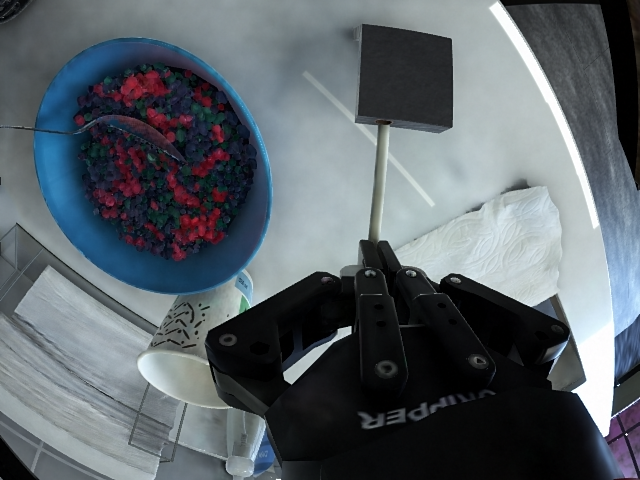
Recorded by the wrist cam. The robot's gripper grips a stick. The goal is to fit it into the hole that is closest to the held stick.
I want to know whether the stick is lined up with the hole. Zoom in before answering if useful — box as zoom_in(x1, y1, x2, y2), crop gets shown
zoom_in(320, 80, 420, 180)
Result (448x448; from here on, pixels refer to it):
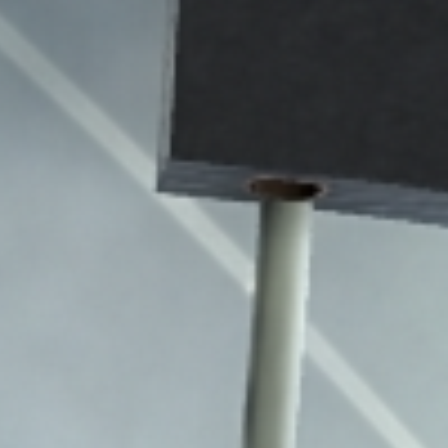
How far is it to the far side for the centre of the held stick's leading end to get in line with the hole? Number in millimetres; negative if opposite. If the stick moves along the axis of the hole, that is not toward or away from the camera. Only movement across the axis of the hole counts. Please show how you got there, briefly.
Leading end at (286, 197), hole at (285, 188)
Gap along the axis ≈ 0.6 mm
Pushed straight in, it lands at (286, 191)
Its miss has a component of 3.7 px to the far side
Scale that way ≈ 2.02 px/mm
Offset = 3.7 / 2.02 = 1.8 mm
Answer: -1.8
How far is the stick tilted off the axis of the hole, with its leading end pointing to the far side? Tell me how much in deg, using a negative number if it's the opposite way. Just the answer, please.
-14
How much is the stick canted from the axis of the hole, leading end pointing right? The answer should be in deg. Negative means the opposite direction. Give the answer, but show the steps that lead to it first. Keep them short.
Leading end at (286, 197)
20 mm back along its center line: (273, 376)
If it were straight, that would be at (275, 377)
The difference has a component of 2.7 px left
At about 9.15 px/mm, that's 2.7 / 9.15 = 0.3 mm
Its tail end leans asin(0.3 / 20) = 1° that way, so its leading end points right
Answer: +1
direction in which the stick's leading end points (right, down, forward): [0.03, -0.92, -0.40]
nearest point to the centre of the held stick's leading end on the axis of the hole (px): (285, 193)
